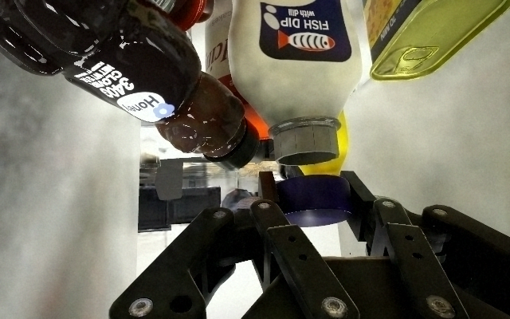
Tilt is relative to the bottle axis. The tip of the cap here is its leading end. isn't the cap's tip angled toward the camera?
no
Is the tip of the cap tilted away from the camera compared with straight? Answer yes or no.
yes
